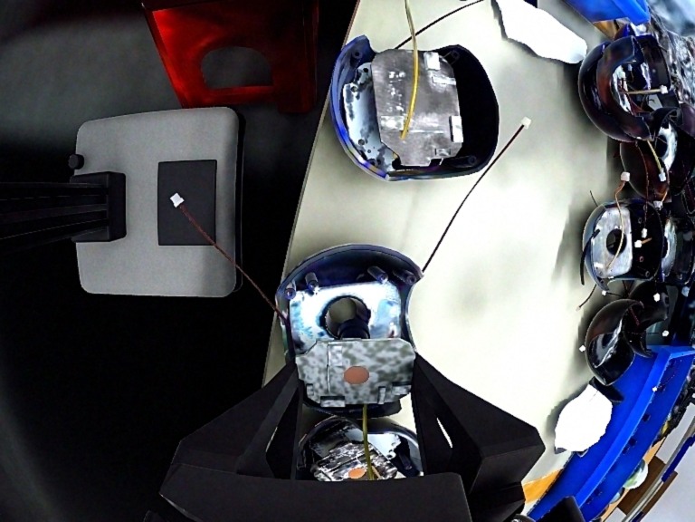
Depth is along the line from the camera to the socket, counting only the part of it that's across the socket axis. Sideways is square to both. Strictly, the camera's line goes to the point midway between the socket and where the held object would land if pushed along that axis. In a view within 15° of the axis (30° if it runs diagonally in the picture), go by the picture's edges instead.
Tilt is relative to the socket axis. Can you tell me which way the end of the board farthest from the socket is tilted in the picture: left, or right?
Left
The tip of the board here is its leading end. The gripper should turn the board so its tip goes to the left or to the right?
So the tip goes to the left.
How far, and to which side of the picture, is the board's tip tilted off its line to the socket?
14° to the right
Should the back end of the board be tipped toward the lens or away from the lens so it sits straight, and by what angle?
Toward the lens, 6°
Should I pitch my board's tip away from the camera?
Yes.
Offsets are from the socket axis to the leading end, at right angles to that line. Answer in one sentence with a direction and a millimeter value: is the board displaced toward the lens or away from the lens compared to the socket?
It is displaced 5.5 mm away from the lens.
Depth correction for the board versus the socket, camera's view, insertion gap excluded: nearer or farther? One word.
nearer
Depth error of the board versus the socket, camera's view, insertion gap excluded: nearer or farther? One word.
farther
